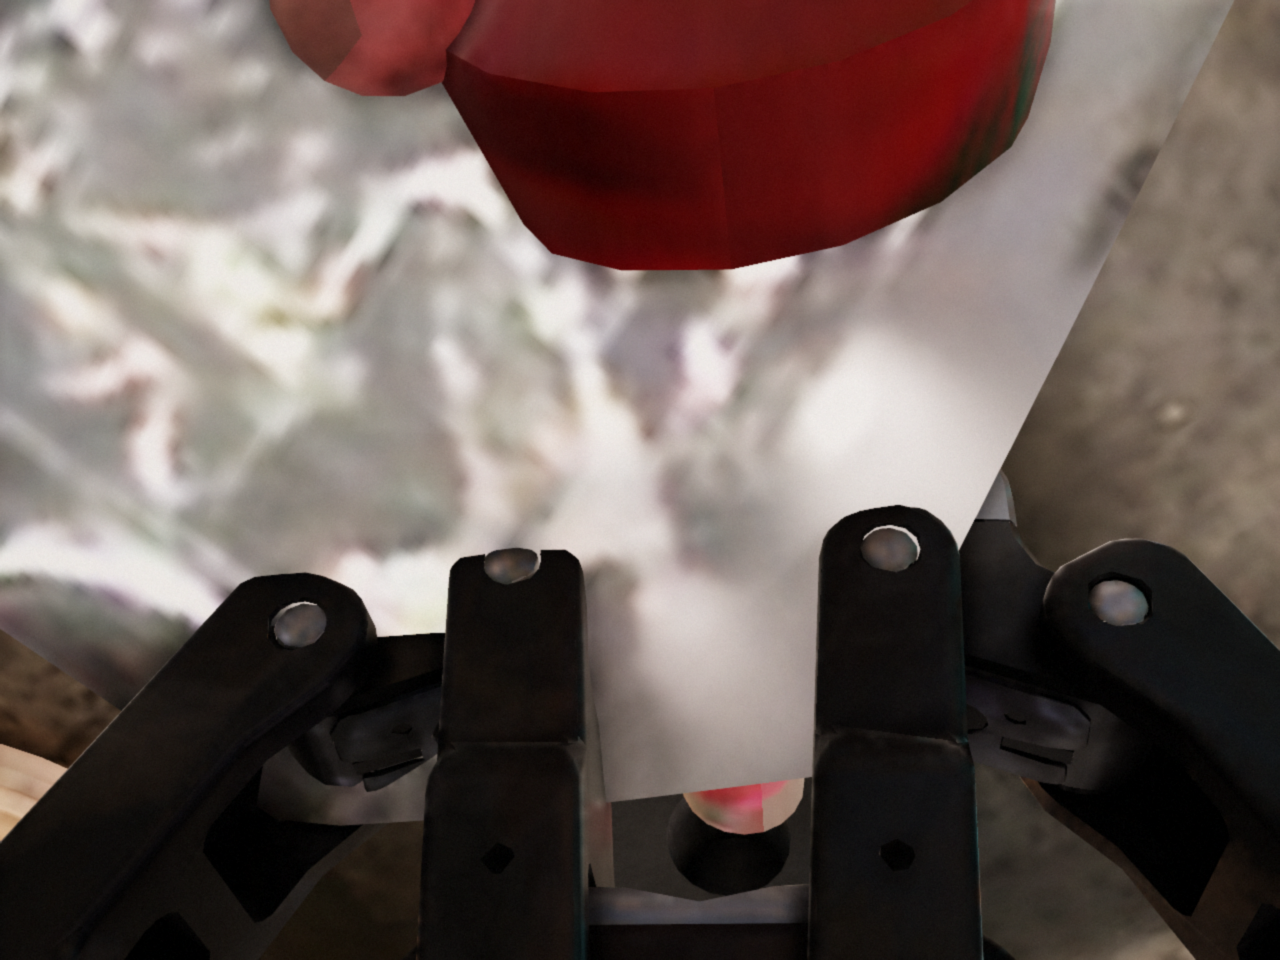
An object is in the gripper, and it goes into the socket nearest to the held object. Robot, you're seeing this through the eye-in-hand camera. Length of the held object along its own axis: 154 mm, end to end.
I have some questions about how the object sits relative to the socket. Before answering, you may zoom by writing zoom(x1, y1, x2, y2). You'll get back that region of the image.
zoom(520, 550, 930, 960)
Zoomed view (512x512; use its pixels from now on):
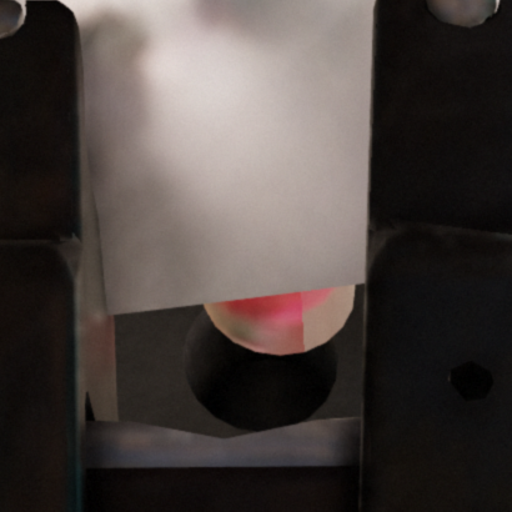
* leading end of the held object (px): (277, 288)
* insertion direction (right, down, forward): [0.11, 0.57, 0.81]
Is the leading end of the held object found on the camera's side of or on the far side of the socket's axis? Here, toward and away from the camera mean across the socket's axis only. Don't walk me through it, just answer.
camera's side
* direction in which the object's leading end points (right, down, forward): [0.10, 0.67, 0.74]
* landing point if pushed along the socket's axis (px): (293, 404)
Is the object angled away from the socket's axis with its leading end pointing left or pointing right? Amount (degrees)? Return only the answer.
left, 1°
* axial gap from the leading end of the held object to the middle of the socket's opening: 40.8 mm
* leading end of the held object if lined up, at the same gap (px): (239, 238)
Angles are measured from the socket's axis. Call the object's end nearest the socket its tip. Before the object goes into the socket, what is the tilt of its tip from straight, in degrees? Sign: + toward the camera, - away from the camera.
+7°
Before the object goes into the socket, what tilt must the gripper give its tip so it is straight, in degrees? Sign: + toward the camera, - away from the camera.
-7°
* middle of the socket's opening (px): (259, 358)
